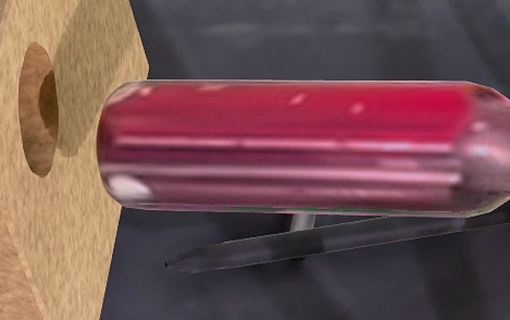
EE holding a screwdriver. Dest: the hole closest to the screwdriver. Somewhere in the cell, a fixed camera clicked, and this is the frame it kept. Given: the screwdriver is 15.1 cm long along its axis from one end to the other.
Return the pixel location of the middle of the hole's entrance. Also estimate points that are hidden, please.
[38, 110]
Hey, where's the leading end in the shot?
[104, 144]
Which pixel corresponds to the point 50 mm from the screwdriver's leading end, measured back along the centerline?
[486, 150]
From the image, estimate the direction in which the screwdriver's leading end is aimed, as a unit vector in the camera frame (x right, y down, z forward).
[-0.93, -0.03, 0.37]
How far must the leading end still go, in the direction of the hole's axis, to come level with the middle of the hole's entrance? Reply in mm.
8.2 mm
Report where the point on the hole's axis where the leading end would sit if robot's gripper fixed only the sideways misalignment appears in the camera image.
[99, 107]
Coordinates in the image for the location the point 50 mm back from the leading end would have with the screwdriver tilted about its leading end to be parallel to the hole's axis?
[492, 131]
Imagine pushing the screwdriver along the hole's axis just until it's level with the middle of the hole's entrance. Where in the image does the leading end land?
[43, 146]
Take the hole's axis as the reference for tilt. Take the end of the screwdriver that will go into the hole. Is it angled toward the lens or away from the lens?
Away from the lens
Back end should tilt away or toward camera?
away
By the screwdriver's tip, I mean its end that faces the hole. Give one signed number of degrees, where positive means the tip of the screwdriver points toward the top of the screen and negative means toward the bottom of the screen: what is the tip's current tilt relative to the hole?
3
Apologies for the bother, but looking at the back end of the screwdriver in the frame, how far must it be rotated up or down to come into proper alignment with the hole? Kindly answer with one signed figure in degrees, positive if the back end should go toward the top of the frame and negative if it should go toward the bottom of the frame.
+3°
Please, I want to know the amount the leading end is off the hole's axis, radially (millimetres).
5.0 mm
